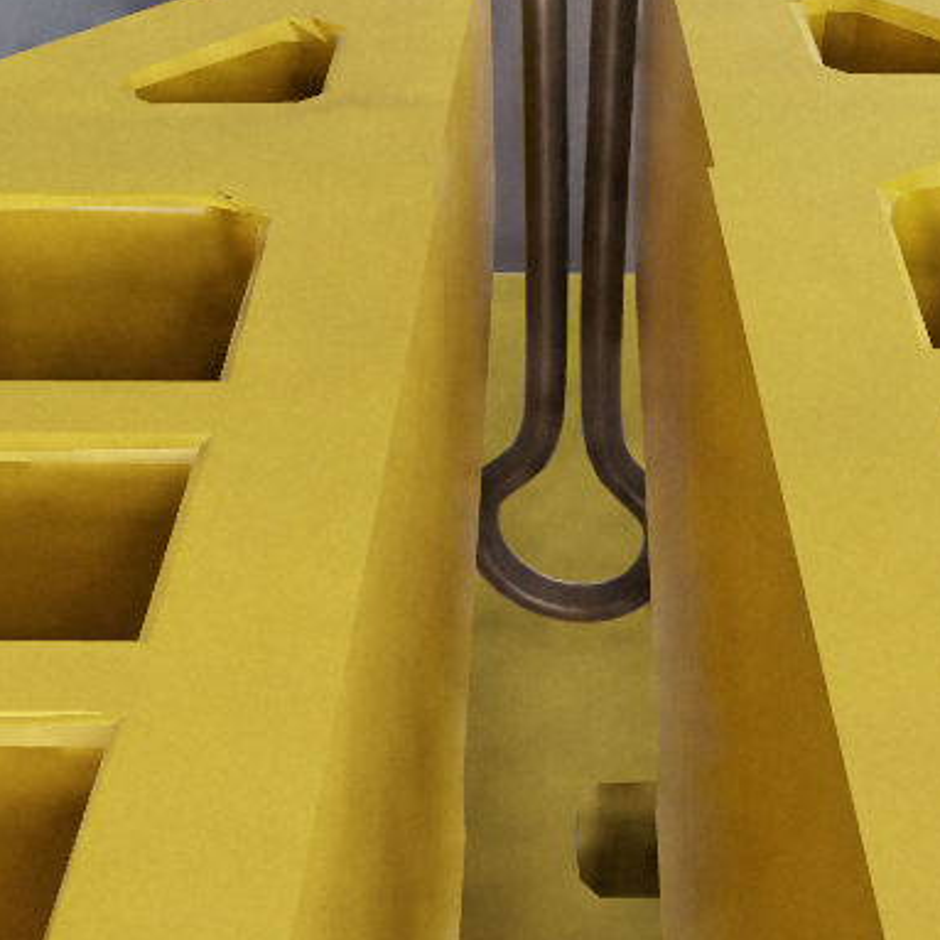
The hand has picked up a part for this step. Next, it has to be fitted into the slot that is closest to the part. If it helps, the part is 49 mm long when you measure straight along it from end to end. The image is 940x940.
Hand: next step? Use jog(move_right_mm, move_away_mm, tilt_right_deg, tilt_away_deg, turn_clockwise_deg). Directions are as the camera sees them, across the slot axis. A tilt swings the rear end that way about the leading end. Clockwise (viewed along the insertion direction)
jog(6.5, -0.4, 1, -18, 0)
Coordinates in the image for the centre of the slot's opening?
(722, 836)
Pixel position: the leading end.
(569, 618)
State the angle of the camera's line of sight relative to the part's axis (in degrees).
51
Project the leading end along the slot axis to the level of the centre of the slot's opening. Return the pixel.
(566, 817)
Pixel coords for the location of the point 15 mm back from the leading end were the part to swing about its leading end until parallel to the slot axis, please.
(572, 373)
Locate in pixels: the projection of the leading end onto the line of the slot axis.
(744, 638)
